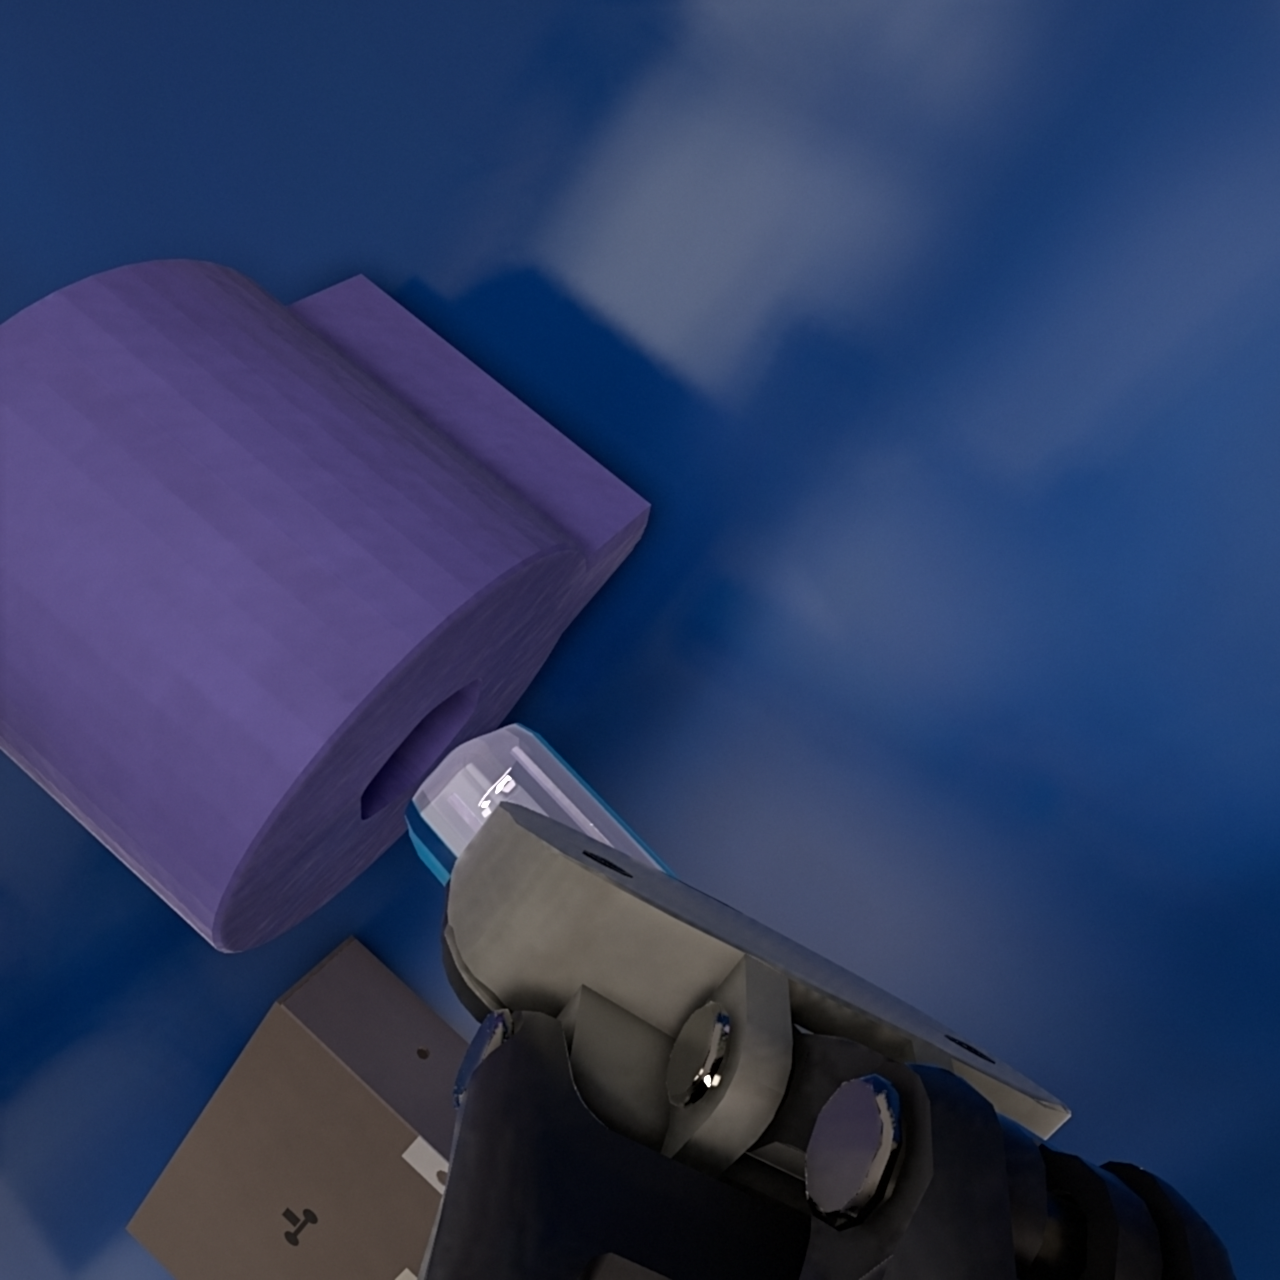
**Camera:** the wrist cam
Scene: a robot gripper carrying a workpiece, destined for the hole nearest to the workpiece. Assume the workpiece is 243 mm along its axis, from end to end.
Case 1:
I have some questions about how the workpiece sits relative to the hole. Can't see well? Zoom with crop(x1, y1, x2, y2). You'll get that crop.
crop(290, 600, 570, 880)
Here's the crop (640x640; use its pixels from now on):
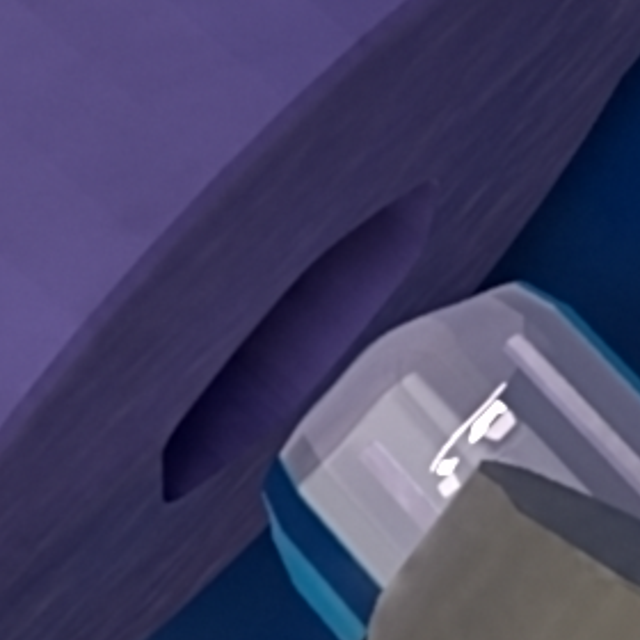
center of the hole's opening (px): x=302, y=341
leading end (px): x=383, y=391
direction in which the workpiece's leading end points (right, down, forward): [-0.68, -0.64, 0.35]
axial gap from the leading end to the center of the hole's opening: 5.4 mm
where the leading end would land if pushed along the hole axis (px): x=316, y=333
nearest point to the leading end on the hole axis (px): x=370, y=399
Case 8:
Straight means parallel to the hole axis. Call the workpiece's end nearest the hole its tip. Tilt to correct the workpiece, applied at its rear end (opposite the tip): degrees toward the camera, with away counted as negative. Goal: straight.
-12°
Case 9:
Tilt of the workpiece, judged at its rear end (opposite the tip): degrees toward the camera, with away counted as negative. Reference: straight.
12°
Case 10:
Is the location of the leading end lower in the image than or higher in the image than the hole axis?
higher
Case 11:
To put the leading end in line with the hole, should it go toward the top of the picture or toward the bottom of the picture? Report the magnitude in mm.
down, 0.9 mm
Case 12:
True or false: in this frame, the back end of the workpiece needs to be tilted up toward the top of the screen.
True
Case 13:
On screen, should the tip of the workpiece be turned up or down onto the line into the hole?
down
